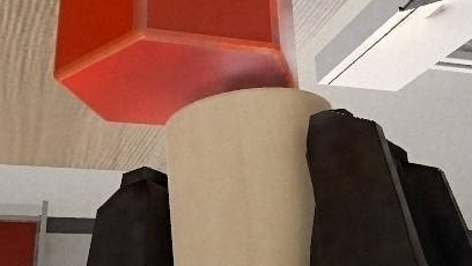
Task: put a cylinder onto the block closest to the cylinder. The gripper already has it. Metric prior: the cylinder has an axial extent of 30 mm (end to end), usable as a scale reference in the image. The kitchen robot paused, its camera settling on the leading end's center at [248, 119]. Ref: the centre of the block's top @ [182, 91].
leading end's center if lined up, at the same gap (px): [183, 122]
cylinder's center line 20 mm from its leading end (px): [263, 239]
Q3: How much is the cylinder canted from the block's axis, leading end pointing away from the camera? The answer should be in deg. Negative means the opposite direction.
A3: 1
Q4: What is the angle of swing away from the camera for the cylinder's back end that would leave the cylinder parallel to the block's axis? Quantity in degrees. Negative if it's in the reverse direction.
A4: 1
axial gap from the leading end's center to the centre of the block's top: 5.6 mm
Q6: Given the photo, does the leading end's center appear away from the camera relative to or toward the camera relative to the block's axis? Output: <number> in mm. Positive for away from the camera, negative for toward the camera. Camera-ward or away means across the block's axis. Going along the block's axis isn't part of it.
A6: -0.5
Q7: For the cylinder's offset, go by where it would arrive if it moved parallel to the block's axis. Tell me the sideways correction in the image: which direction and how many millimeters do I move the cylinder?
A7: Left, 11.0 mm
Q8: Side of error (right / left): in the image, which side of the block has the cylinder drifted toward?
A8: Right
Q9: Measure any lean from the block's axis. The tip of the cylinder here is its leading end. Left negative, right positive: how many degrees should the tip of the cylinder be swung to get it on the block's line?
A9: 4°
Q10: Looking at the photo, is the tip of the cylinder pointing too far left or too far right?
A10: It's pointing too far left.
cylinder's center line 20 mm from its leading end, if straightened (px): [253, 240]
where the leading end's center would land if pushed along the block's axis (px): [246, 88]
